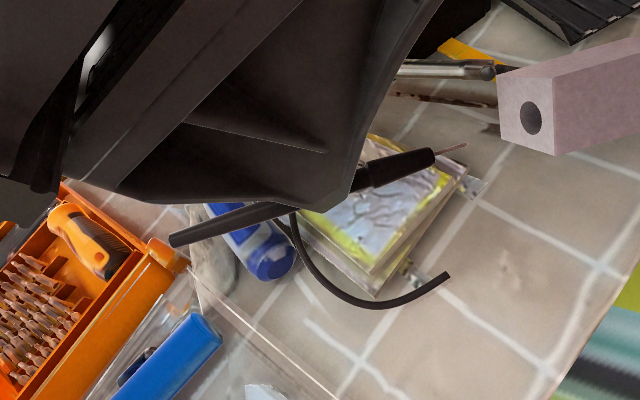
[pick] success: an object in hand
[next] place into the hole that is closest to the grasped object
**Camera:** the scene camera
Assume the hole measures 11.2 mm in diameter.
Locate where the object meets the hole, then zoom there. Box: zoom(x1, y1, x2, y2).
zoom(330, 50, 580, 300)
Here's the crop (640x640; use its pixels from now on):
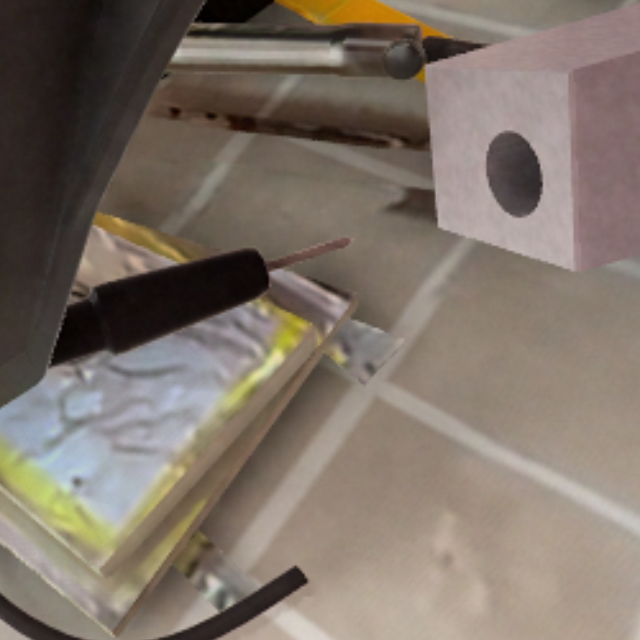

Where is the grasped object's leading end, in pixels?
[354, 238]

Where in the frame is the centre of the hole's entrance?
[513, 174]

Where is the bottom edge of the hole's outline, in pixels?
[524, 217]

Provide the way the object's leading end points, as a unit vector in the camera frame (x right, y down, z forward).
[0.95, -0.31, -0.05]

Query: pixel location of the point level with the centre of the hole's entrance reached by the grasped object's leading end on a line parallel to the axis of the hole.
[479, 202]

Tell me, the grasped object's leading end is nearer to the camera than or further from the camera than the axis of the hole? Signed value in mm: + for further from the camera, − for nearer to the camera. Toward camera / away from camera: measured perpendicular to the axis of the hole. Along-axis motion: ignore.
8.8

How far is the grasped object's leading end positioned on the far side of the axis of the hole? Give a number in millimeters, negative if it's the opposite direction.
8.8

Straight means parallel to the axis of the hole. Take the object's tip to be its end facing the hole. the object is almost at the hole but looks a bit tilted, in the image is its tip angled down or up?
its tip is angled up.

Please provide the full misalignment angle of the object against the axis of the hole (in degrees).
4°
